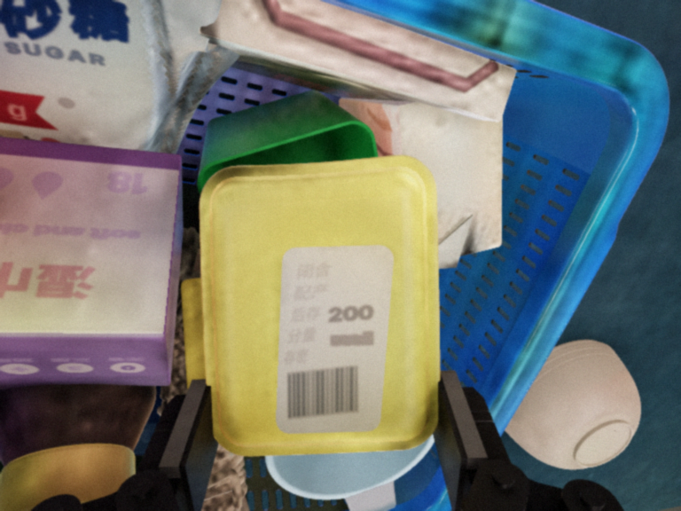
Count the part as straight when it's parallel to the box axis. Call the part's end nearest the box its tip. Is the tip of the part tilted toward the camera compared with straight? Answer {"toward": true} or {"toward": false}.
{"toward": false}
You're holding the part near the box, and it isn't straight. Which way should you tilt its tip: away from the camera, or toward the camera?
toward
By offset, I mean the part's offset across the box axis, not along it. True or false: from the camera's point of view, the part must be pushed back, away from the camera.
True
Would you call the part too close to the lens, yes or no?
Yes
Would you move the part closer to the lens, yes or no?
No
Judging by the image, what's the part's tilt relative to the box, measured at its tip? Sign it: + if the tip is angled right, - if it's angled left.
5°
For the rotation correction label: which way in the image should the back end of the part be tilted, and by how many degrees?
Right, 5°
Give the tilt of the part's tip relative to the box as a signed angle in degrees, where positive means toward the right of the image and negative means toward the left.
+5°
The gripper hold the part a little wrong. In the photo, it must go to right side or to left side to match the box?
Right side
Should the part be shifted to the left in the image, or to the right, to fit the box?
It should be shifted to the right.
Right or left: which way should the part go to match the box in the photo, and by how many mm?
Right, 8.3 mm
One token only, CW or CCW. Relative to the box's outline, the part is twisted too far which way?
CW
